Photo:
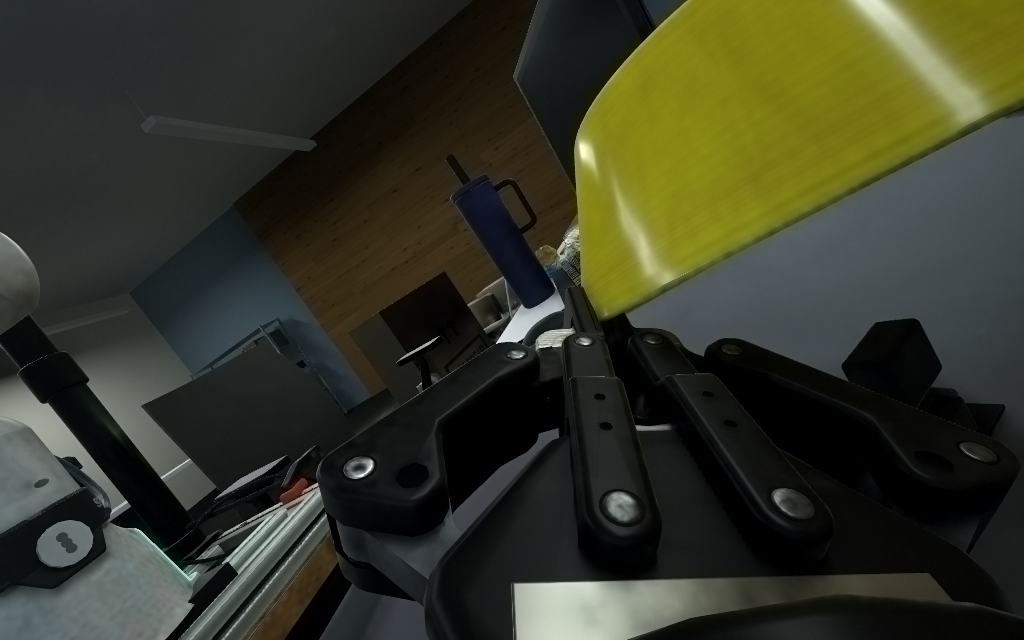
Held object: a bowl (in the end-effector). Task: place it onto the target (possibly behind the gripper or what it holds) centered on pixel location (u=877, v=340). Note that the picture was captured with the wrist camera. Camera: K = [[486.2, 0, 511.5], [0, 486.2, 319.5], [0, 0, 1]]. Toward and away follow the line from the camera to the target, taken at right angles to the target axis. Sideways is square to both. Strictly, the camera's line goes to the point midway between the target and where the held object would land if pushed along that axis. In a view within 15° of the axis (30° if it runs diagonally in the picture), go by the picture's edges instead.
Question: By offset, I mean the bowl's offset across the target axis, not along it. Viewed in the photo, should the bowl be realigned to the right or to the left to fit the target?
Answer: Left
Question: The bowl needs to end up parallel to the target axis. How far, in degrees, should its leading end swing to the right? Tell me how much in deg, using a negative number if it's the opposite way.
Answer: -2
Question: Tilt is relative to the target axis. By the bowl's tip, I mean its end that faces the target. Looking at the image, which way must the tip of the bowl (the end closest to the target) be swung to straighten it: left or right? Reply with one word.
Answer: left
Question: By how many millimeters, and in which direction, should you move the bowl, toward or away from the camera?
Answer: 2 mm toward the camera
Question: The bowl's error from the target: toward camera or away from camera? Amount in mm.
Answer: Away from camera, 2 mm.
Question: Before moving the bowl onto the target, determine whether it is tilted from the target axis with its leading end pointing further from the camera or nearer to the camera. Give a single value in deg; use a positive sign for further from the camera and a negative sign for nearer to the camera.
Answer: -15
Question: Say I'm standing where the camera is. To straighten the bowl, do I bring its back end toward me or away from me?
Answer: Toward
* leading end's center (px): [816, 213]
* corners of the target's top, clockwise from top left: [873, 320], [917, 315], [883, 363], [837, 365]
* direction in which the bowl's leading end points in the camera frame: [0.46, 0.89, -0.09]
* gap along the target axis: 5.1 cm
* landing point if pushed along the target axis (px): [881, 335]
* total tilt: 15°
